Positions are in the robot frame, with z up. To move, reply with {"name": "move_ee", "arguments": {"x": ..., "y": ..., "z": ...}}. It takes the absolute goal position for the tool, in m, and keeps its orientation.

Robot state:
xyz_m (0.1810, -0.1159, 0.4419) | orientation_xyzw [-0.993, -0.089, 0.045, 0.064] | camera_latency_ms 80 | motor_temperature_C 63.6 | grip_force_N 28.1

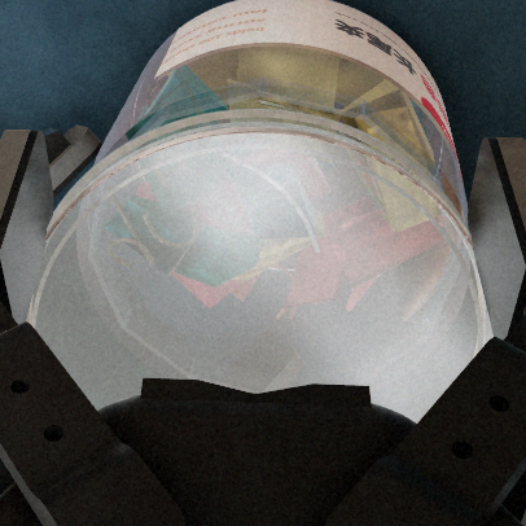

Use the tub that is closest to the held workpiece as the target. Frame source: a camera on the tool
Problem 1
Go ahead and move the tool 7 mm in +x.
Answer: {"name": "move_ee", "arguments": {"x": 0.1880, "y": -0.1159, "z": 0.4419}}
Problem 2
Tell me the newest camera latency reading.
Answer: 80 ms
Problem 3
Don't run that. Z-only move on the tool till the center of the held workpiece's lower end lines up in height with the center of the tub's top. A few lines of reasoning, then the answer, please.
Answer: Now at (0.1810, -0.1159, 0.4419)
Move by (0.0000, 0.0000, -0.0312)
x: 0.1810 + 0.0000 = 0.1810
y: -0.1159 + 0.0000 = -0.1159
z: 0.4419 - 0.0312 = 0.4107
=> {"name": "move_ee", "arguments": {"x": 0.1810, "y": -0.1159, "z": 0.4107}}
